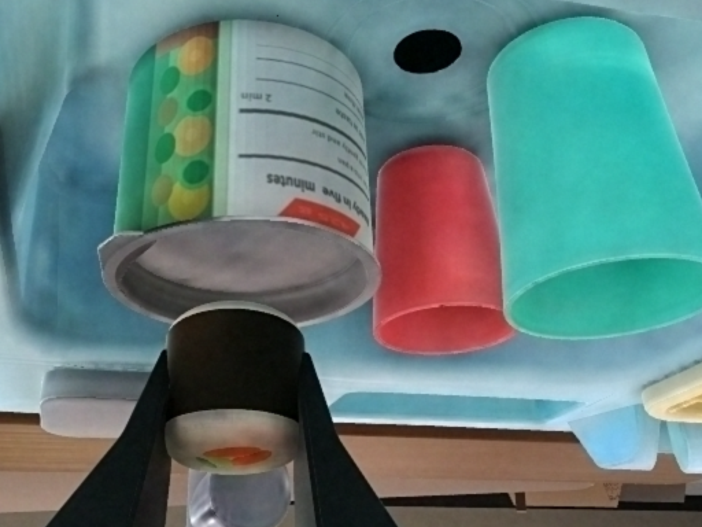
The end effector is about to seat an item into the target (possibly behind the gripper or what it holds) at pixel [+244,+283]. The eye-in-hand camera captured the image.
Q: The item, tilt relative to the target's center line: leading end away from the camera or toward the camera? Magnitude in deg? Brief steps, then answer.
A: Leading end at [236, 325]
30 mm back along its center line: [233, 449]
If it were straight, that would be at [233, 451]
The difference has a component of 2.2 px toward the camera
At about 1.0 px/mm, that's 2.2 / 1.0 = 2.2 mm
Its back end leans asin(2.2 / 30) = 4° that way, so its leading end points away from the camera
So: away, 4°
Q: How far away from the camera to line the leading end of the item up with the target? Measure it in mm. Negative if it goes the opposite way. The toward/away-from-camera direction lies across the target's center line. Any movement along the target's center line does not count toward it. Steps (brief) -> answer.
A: Leading end at [236, 325], target at [244, 283]
Gap along the axis ≈ 9.0 mm
Pushed straight in, it lands at [237, 290]
Its miss has a component of 7.3 px away from the camera
Scale that way ≈ 1.63 px/mm
Offset = 7.3 / 1.63 = 4.5 mm
So: -4.5
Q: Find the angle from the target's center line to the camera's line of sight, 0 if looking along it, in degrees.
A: 66°
